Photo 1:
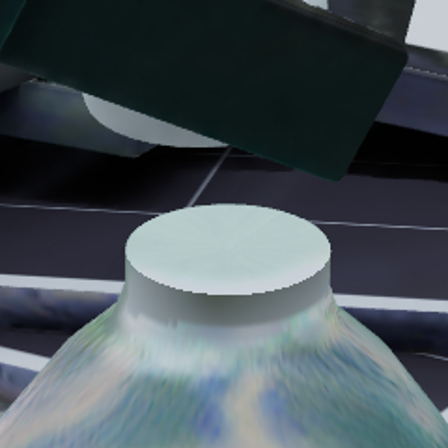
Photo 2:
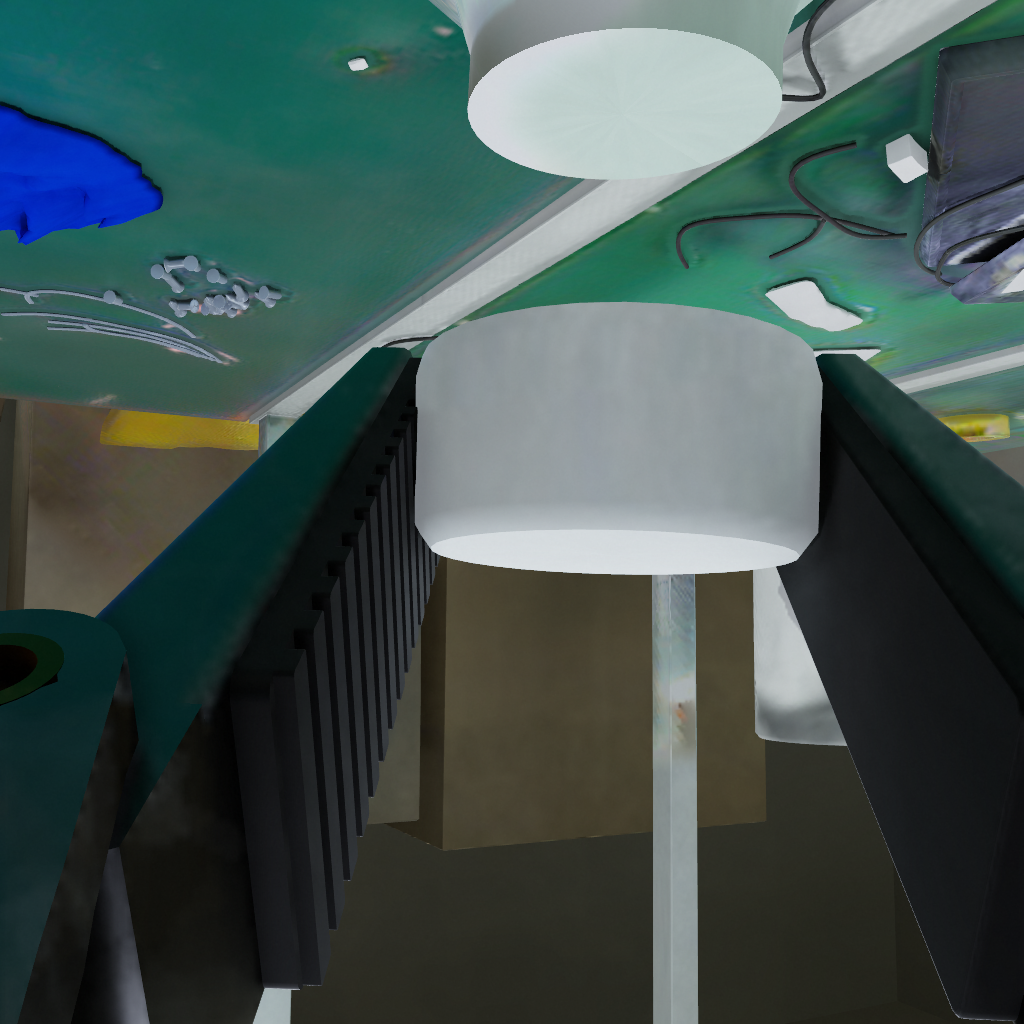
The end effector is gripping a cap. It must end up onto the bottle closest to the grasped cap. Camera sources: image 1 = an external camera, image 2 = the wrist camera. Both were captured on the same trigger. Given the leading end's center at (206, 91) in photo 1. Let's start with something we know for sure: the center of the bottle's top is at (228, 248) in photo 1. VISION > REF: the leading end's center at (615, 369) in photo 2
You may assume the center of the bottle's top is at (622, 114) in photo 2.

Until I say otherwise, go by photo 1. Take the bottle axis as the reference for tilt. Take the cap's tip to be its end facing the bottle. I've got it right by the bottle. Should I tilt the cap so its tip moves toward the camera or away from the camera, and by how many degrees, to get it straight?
Tip toward the camera, 2.1°

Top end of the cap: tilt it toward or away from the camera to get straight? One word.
away

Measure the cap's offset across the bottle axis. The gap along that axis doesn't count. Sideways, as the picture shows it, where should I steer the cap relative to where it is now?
Further right

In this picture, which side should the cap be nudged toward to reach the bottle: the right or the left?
It should be nudged toward the right.

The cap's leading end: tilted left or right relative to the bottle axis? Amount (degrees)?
2.0° right

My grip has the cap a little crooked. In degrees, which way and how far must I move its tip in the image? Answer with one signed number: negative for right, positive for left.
2.0°

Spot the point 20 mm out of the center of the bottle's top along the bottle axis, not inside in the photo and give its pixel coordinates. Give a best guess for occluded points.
(228, 124)

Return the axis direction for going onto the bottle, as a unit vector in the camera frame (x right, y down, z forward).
[0.02, 0.88, 0.47]

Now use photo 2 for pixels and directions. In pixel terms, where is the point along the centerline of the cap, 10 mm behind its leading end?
(613, 477)

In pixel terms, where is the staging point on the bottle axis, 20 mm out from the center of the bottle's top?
(623, 315)

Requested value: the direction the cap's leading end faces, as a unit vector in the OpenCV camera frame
[0.03, -0.99, 0.16]

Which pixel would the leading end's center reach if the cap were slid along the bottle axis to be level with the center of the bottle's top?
(615, 95)

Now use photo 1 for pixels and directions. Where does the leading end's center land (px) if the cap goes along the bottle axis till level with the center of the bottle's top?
(206, 254)
